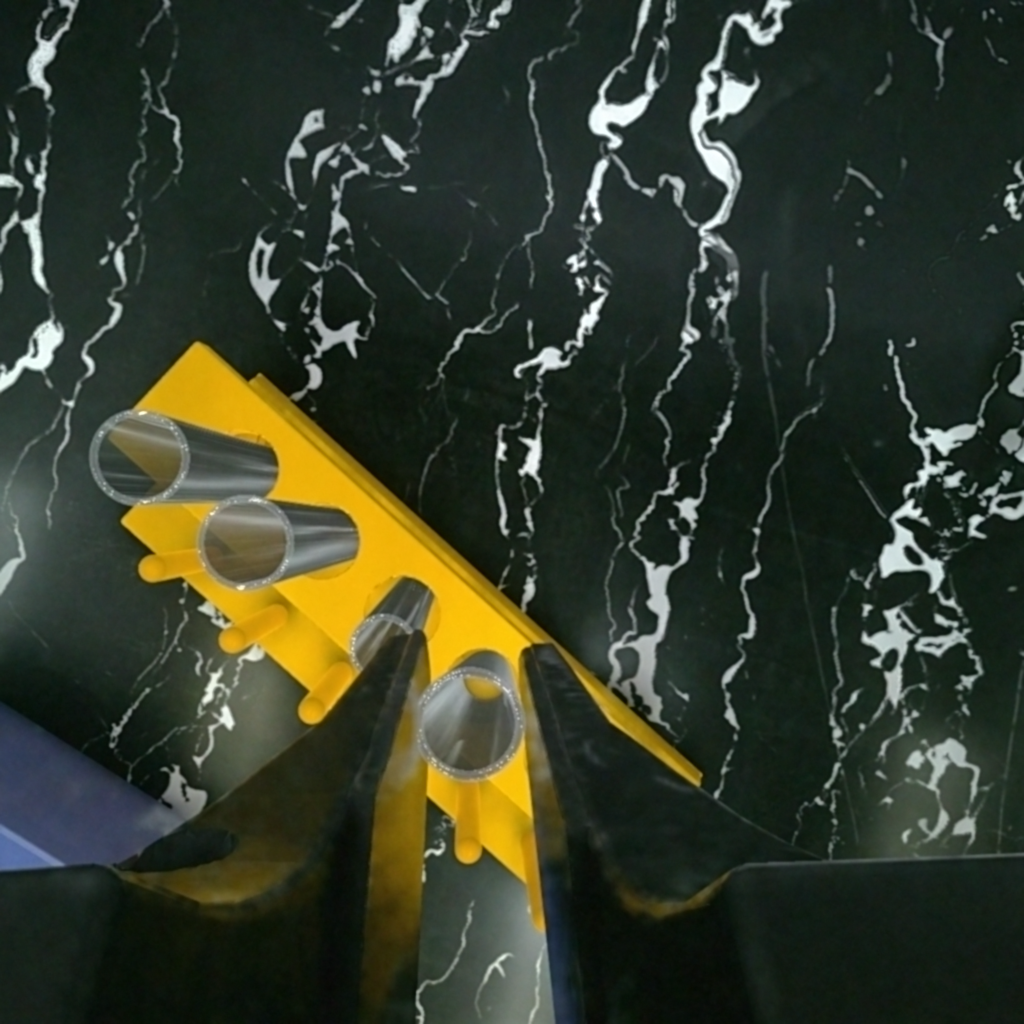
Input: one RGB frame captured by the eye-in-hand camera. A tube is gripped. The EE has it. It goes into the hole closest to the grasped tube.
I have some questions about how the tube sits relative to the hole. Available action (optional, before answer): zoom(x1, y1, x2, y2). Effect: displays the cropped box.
zoom(430, 590, 590, 750)
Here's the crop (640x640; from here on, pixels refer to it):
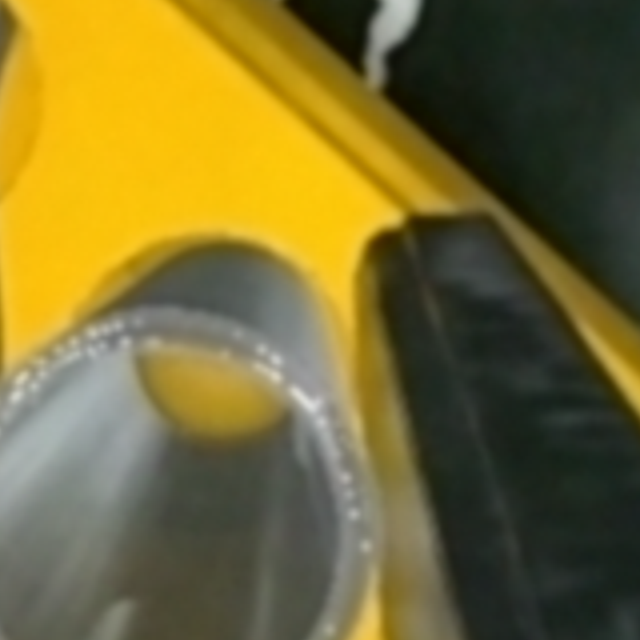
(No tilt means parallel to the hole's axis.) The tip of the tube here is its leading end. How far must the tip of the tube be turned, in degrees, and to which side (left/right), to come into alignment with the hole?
2 degrees, left
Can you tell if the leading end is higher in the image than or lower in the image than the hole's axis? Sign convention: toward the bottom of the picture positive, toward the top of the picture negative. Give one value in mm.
-3.3
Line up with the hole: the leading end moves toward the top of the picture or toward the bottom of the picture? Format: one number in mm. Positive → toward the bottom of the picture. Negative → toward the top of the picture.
+3.3
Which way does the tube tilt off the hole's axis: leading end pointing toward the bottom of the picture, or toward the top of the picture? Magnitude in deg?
Down, 7°
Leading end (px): x=226, y=341
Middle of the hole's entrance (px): x=208, y=381
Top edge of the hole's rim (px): x=208, y=232
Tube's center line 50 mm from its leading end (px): x=213, y=378
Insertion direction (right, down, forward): [-0.05, 0.00, 1.00]
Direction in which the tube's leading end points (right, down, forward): [-0.01, 0.13, 0.99]
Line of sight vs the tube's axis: 3°
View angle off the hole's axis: 11°
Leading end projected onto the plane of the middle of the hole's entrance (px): x=225, y=336
